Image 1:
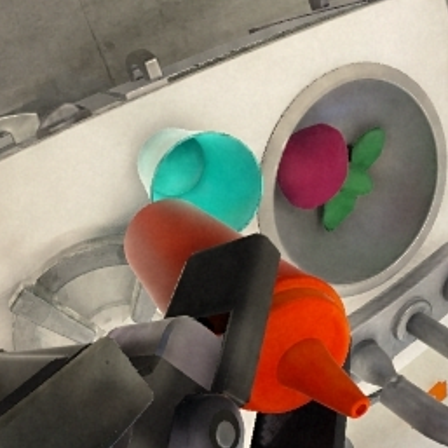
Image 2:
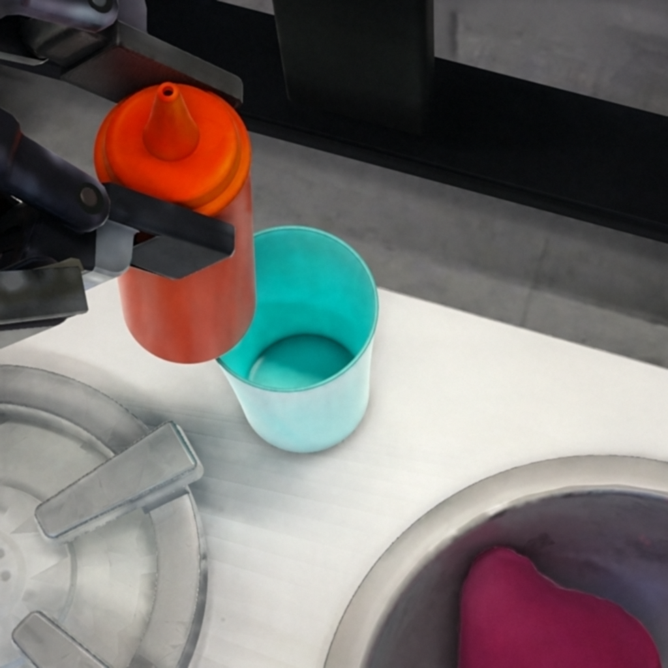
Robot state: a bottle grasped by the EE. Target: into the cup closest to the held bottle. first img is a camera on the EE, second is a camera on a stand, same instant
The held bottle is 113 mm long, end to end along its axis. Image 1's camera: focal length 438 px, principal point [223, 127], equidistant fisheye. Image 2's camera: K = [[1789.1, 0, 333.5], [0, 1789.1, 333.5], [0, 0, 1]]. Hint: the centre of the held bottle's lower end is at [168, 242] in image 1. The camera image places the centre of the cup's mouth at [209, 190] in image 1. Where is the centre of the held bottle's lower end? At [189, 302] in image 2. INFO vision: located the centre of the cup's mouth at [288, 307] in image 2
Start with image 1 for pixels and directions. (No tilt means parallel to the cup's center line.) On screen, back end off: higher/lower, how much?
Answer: Higher, 3.1°

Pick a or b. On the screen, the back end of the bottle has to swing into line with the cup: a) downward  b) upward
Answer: a

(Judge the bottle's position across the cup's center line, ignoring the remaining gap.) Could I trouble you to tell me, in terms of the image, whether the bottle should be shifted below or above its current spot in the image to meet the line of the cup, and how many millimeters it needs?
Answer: Above, 17 mm

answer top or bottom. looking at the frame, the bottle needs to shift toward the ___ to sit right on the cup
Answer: top

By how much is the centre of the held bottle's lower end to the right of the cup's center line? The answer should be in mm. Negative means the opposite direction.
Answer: -19

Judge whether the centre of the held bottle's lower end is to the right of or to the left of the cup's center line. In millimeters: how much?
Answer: 19 mm left

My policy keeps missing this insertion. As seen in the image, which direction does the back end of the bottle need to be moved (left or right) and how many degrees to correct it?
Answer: Left, 4.1 degrees

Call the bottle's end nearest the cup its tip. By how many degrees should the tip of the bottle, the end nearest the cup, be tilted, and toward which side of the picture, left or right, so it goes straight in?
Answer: 4.1° to the right
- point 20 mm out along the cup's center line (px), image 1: [226, 203]
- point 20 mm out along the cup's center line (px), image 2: [282, 277]
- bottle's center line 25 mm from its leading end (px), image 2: [185, 264]
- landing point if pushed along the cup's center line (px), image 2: [192, 312]
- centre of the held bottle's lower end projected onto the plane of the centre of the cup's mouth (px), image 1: [164, 236]

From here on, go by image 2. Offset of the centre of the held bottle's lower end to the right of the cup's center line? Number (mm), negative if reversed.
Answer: -25
